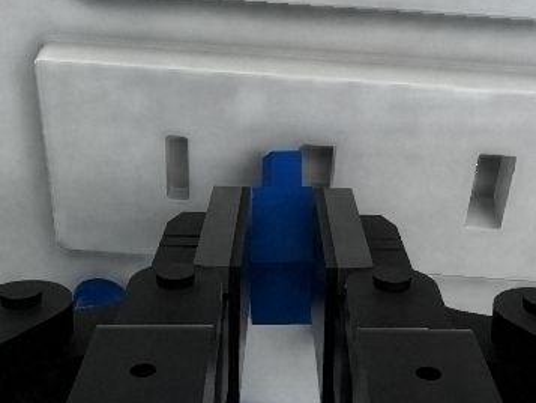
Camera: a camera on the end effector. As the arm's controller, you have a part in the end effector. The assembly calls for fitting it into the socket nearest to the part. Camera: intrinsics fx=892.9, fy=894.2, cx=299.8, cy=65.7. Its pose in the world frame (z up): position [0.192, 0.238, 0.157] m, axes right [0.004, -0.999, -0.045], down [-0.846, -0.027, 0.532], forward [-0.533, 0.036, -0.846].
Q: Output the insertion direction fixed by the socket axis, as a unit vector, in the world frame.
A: [0.00, 0.00, -1.00]
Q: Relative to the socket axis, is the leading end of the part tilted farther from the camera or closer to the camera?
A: closer
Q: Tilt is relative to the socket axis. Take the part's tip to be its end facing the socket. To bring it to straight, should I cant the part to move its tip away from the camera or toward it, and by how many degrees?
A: Tip away from the camera, 12°
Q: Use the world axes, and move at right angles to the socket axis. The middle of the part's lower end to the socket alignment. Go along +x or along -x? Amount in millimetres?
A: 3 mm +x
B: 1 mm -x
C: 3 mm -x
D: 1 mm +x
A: C
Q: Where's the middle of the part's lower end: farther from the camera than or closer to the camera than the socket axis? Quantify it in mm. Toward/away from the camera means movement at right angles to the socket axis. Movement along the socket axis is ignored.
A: closer, 3 mm
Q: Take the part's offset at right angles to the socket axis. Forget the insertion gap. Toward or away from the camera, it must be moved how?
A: Away from the camera
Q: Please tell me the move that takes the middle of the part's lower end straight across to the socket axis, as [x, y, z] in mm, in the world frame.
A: [-3.3, -5.2, 0.0]
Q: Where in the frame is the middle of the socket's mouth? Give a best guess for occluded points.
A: [308, 181]
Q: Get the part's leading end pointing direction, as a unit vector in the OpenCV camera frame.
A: [-0.01, -0.70, 0.71]
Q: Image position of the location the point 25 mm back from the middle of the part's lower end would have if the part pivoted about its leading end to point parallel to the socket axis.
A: [273, 267]
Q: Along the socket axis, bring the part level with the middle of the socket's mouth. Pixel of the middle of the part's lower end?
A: [283, 168]
